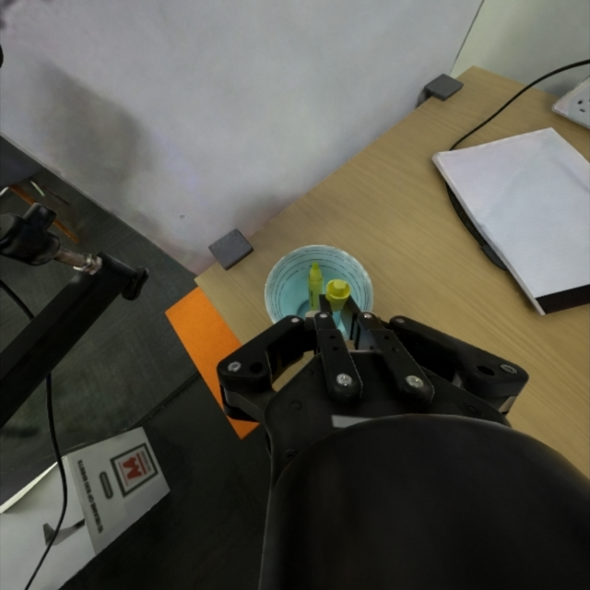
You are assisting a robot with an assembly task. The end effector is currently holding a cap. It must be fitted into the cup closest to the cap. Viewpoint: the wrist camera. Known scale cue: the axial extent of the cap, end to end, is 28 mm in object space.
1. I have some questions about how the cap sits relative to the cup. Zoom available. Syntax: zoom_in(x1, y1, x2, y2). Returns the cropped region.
zoom_in(220, 190, 470, 440)
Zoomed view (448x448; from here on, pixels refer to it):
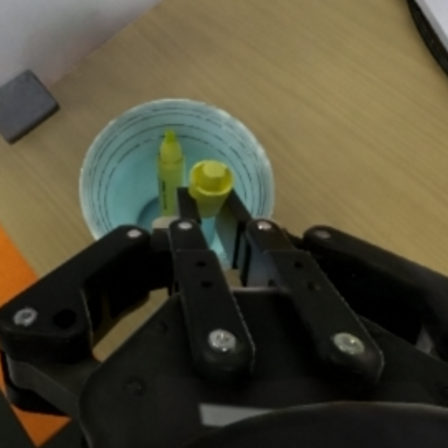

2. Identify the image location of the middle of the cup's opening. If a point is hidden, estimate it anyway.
x=173, y=182

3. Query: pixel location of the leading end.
x=204, y=205

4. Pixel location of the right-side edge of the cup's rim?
x=269, y=194

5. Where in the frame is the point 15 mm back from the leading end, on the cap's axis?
x=209, y=187

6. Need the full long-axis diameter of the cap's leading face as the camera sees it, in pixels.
32

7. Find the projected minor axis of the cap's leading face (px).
26

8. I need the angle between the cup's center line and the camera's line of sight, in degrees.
20

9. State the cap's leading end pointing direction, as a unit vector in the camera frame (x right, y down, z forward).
[0.01, 0.56, 0.83]

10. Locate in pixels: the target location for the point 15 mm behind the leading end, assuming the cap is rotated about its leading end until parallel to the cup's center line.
x=207, y=195

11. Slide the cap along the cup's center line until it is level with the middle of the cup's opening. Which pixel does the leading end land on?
x=203, y=206

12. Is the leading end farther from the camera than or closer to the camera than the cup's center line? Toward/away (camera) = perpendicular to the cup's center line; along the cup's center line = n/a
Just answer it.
Closer

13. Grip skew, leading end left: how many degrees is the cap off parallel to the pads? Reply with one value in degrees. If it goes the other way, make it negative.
0

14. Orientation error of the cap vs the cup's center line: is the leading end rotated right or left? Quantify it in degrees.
2° left

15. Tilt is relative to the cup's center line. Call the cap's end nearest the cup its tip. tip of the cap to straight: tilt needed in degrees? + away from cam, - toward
+16°

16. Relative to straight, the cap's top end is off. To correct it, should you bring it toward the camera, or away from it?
toward
